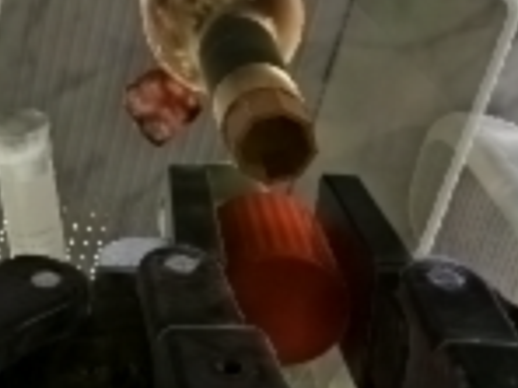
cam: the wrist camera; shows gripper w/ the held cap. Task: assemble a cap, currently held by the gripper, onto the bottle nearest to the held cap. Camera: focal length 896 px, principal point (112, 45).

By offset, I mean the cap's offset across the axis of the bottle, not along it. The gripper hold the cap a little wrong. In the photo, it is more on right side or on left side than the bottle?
Left side
